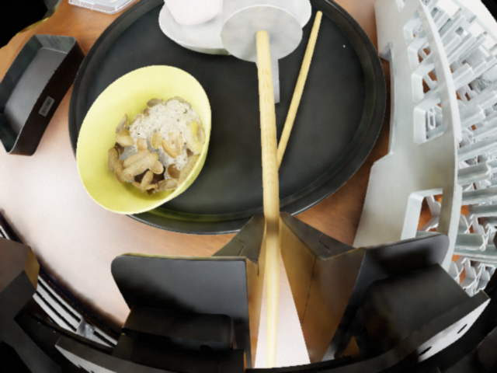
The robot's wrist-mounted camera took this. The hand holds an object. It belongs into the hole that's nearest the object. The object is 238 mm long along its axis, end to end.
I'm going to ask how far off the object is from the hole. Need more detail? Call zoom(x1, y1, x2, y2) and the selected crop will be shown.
zoom(210, 0, 310, 100)
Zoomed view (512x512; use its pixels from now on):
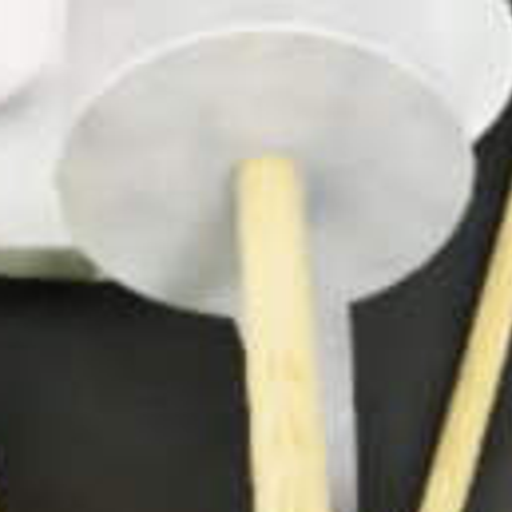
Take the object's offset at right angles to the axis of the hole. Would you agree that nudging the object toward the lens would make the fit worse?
Yes
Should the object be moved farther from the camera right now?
Yes
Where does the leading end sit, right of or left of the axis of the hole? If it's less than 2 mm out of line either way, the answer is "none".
none
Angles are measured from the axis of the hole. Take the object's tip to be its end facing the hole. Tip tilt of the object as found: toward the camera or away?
As found, the tip is tilted 10° toward the camera.
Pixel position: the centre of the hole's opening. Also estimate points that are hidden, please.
[265, 190]
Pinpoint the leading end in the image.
[266, 169]
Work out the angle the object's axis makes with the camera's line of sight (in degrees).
51°
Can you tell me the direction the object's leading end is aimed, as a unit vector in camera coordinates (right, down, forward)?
[-0.04, -1.00, -0.04]
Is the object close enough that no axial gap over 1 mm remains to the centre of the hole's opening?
yes
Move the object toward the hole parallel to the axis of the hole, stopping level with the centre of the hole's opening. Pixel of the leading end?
[266, 166]
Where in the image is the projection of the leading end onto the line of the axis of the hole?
[265, 193]
